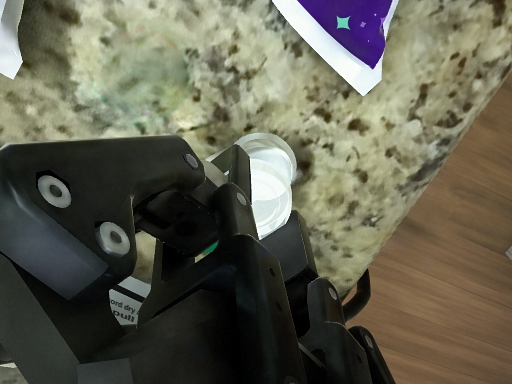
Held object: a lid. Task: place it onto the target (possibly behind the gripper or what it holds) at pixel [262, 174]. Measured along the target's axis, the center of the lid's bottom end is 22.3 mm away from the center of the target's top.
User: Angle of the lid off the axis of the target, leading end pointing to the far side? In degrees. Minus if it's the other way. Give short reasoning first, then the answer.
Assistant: Leading end at (249, 196)
10 mm back along its center line: (248, 210)
If it were straight, that would be at (250, 209)
The difference has a component of 0.9 px to the far side
At about 2.38 px/mm, that's 0.9 / 2.38 = 0.4 mm
Its back end leans asin(0.4 / 10) = 2° that way, so its leading end points to the near side
Answer: -2
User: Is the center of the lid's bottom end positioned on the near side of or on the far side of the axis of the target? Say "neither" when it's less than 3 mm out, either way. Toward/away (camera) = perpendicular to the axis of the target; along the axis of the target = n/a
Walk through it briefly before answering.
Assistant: Leading end at (249, 196), target at (262, 174)
Gap along the axis ≈ 22.3 mm
Pushed straight on, it lands at (248, 171)
Its miss has a component of 4.5 px to the near side
Scale that way ≈ 2.11 px/mm
Offset = 4.5 / 2.11 = 2.1 mm
Answer: neither
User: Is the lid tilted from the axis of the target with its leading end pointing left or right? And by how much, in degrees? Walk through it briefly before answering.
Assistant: Leading end at (249, 196)
10 mm back along its center line: (248, 210)
If it were straight, that would be at (250, 209)
The difference has a component of 2.0 px left
At about 2.76 px/mm, that's 2.0 / 2.76 = 0.7 mm
Its back end leans asin(0.7 / 10) = 4° that way, so its leading end points right
Answer: Right, 4°
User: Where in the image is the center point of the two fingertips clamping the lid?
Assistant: (251, 195)
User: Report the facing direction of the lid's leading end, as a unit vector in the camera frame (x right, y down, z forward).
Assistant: [0.02, -0.51, 0.86]
